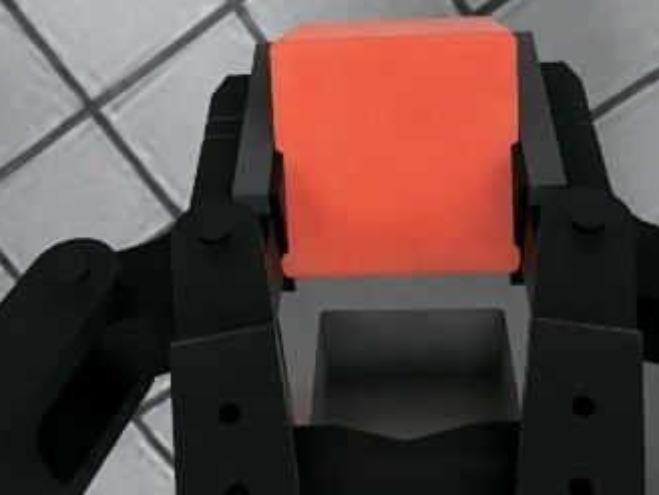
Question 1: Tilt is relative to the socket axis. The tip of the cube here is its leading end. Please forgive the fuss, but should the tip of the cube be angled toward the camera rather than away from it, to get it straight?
No

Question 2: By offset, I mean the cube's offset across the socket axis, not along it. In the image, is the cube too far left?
Yes

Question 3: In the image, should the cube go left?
No

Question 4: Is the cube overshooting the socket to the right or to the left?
left
